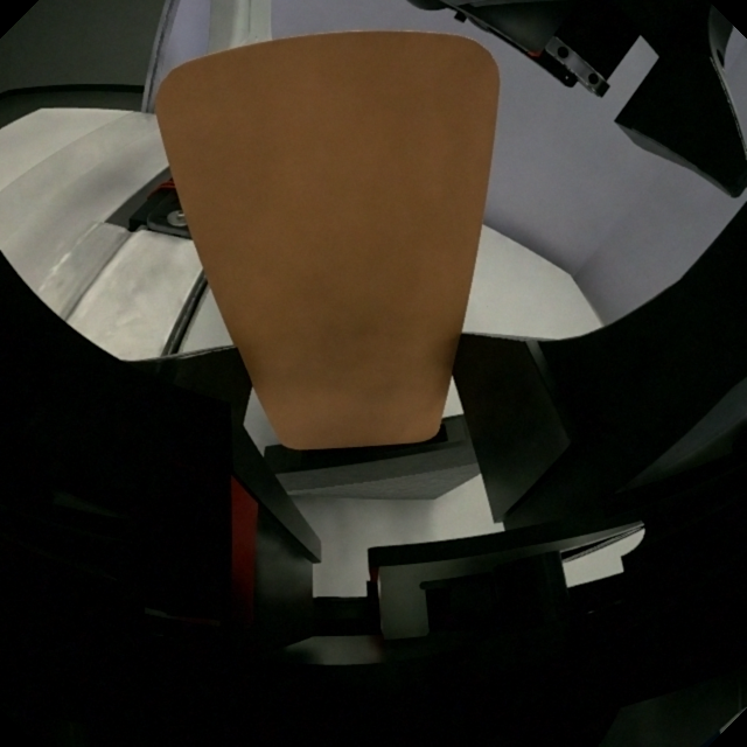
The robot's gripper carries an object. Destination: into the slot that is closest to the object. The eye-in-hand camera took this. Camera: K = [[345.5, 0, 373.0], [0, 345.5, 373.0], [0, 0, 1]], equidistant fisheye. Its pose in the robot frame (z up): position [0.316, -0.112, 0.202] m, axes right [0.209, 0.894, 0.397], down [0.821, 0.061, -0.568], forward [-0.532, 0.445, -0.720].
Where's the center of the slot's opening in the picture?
(371, 445)

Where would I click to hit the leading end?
(359, 439)

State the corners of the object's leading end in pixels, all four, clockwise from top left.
(294, 434), (423, 426), (426, 441), (293, 450)

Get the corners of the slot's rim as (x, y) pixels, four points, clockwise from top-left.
(301, 447), (444, 423), (448, 440), (300, 464)

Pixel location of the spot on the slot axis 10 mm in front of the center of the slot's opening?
(367, 434)

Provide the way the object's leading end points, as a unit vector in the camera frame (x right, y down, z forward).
[0.03, 0.64, 0.77]

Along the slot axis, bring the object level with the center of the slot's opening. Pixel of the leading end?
(363, 447)

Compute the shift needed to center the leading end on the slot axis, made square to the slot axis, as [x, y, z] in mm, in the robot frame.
[-0.2, 3.9, 2.6]

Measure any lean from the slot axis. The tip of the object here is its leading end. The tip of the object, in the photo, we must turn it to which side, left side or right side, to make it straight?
right

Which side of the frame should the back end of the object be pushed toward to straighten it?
Left

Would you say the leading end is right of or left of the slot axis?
left

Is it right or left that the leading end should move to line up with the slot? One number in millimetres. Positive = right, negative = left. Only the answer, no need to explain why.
4.7

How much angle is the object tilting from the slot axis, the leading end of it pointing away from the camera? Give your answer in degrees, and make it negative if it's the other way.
7
